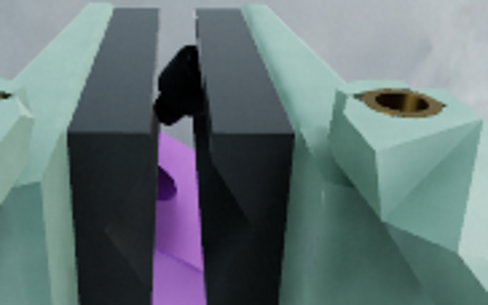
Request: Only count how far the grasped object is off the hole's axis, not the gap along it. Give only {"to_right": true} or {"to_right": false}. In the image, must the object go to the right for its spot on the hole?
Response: {"to_right": true}
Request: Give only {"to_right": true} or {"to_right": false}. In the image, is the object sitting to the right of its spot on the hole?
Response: {"to_right": false}
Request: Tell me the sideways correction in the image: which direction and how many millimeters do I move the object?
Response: Right, 5 mm
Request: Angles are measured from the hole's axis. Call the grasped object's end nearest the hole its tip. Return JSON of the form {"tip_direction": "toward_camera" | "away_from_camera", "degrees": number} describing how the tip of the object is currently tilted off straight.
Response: {"tip_direction": "away_from_camera", "degrees": 19}
